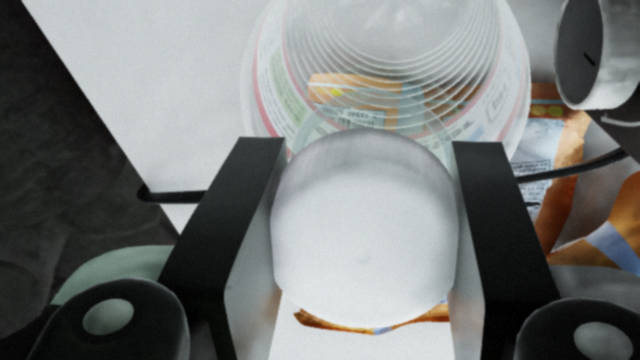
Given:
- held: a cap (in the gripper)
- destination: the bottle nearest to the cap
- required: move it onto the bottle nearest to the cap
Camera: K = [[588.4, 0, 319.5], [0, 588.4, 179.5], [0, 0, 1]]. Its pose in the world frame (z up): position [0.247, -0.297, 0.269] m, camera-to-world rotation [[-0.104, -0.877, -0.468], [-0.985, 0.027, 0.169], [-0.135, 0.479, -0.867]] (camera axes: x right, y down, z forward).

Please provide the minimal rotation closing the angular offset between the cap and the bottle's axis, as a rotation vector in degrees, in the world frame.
[-2, 1, 0]

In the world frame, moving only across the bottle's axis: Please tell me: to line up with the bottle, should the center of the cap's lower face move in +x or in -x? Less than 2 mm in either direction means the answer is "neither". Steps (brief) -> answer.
Move right ≈ 0.4 mm, along [-0.17, -0.98, 0.00]
Move away from the camera ≈ -0.4 mm, along [-0.98, 0.17, 0.00]
x: 0.4 × -0.17 + -0.4 × -0.98 = 0.3 mm
Answer: neither

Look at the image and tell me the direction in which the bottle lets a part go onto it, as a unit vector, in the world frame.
[0.00, 0.00, -1.00]

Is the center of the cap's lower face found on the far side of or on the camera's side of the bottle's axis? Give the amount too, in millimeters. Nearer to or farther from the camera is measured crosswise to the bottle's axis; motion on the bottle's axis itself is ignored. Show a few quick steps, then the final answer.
Leading end at [365, 212], bottle at [372, 173]
Gap along the axis ≈ 11.7 mm
Pushed straight on, it lands at [369, 174]
Its miss has a component of 1.9 px away from the camera
Scale that way ≈ 5.33 px/mm
Offset = 1.9 / 5.33 = 0.4 mm
Answer: 0.4 mm to the far side

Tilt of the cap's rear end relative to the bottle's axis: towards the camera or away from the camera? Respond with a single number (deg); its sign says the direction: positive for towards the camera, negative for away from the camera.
0

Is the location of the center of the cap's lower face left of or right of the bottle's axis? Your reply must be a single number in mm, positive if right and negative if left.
-0.4

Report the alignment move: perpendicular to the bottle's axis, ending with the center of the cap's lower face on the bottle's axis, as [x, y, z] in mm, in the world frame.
[0.3, -0.4, 0.0]

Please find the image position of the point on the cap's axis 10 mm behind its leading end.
[362, 252]

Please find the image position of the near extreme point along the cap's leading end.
[375, 128]

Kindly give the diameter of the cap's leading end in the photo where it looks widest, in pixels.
184

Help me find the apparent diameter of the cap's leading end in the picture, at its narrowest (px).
155

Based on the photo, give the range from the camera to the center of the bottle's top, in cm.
9.7 cm

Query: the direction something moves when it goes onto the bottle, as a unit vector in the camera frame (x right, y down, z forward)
[0.14, -0.48, 0.87]

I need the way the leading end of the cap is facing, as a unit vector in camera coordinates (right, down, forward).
[0.10, -0.49, 0.87]

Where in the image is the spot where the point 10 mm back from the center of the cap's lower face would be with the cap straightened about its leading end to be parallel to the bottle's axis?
[359, 251]
